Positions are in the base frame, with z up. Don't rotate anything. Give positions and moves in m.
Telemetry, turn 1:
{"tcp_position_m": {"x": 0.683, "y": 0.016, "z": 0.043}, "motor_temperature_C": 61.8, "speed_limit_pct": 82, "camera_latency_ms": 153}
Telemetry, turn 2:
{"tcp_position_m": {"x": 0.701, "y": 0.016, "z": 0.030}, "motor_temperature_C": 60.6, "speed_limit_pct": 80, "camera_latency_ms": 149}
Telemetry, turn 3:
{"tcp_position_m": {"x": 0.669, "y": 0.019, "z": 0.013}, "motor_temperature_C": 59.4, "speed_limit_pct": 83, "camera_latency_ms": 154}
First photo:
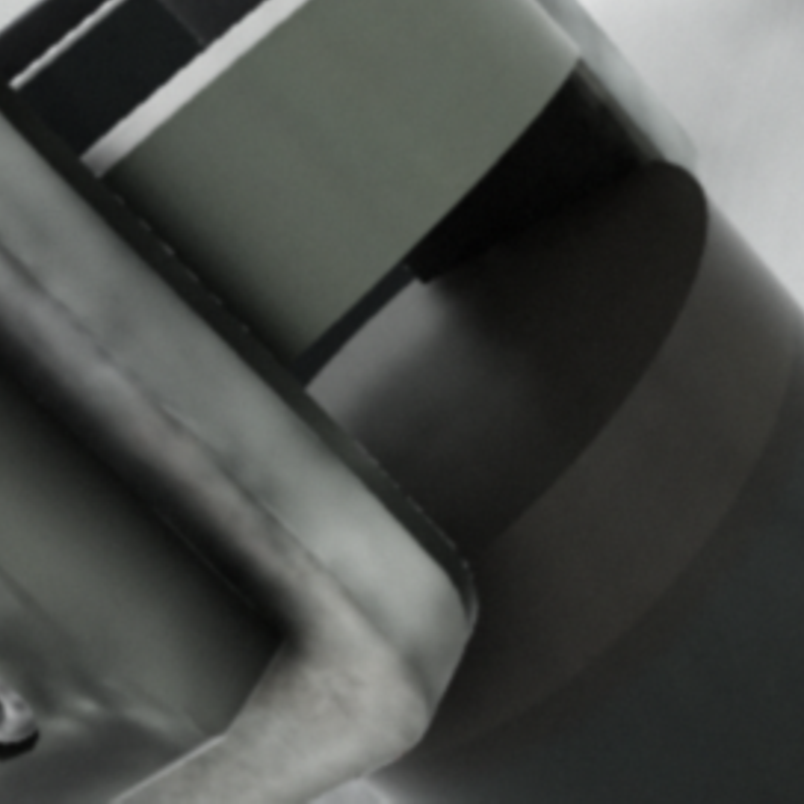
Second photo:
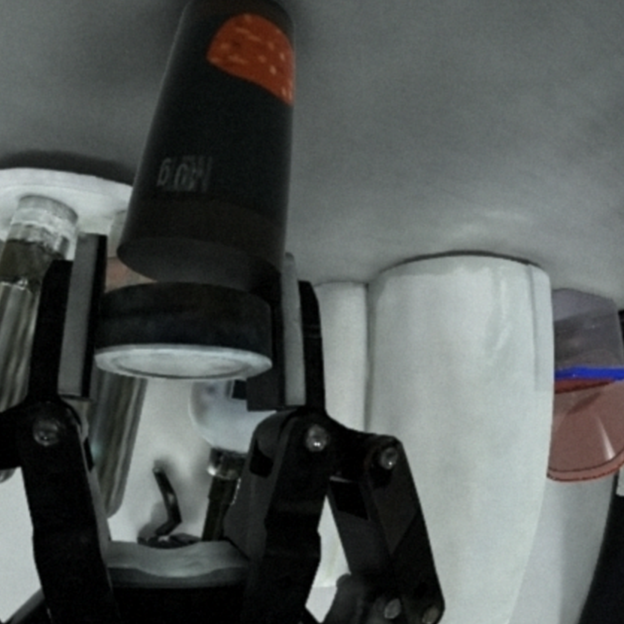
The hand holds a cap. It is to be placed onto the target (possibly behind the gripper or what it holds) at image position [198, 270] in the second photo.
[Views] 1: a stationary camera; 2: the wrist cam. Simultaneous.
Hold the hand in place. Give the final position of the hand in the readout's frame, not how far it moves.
{"x": 0.669, "y": 0.019, "z": 0.013}
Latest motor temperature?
59.4 C
